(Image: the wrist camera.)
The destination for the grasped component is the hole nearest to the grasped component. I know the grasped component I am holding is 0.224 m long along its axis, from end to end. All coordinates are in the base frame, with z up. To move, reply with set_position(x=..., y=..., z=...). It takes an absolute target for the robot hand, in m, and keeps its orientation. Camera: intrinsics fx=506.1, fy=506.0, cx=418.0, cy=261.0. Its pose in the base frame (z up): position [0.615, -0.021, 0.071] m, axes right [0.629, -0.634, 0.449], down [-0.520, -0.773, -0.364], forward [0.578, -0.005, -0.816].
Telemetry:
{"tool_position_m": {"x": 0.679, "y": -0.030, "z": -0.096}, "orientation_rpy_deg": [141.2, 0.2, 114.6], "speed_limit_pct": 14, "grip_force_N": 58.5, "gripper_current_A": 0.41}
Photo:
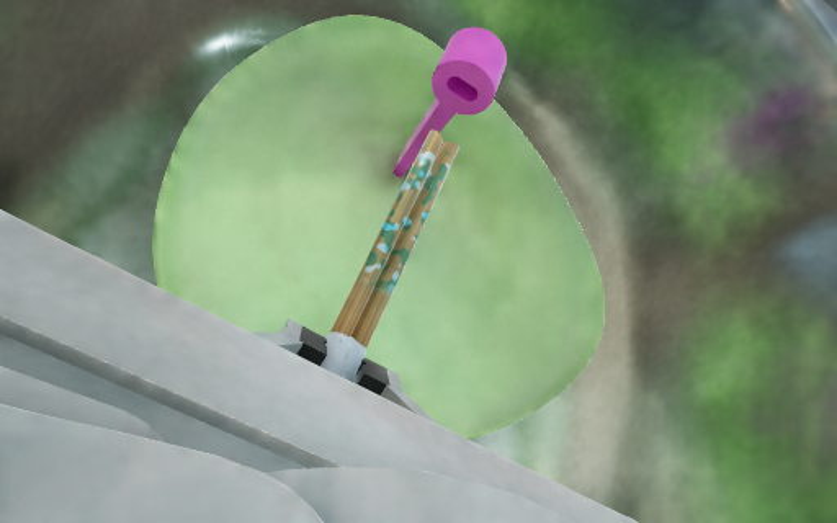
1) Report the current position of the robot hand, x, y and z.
{"x": 0.679, "y": -0.030, "z": -0.096}
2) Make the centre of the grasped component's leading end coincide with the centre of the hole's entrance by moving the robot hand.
set_position(x=0.707, y=-0.016, z=-0.096)
